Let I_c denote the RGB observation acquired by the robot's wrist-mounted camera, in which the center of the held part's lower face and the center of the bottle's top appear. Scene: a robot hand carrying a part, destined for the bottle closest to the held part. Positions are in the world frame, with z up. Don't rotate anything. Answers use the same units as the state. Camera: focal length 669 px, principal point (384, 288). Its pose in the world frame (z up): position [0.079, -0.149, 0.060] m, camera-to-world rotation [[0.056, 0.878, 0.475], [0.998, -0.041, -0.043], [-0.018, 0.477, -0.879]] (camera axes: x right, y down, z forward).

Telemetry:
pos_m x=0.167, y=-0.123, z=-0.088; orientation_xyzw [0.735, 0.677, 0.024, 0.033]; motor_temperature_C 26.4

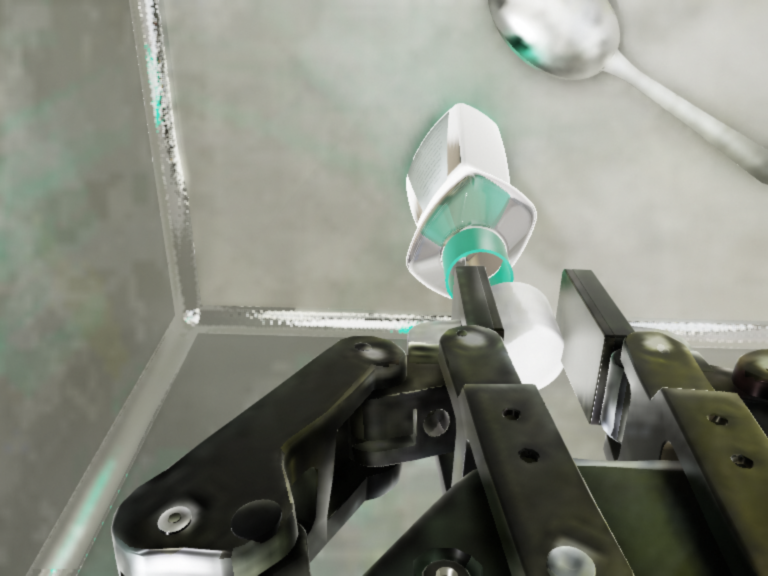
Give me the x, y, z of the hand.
x=0.167, y=-0.123, z=-0.088
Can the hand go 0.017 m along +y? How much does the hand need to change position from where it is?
x=0.000, y=0.017, z=0.000
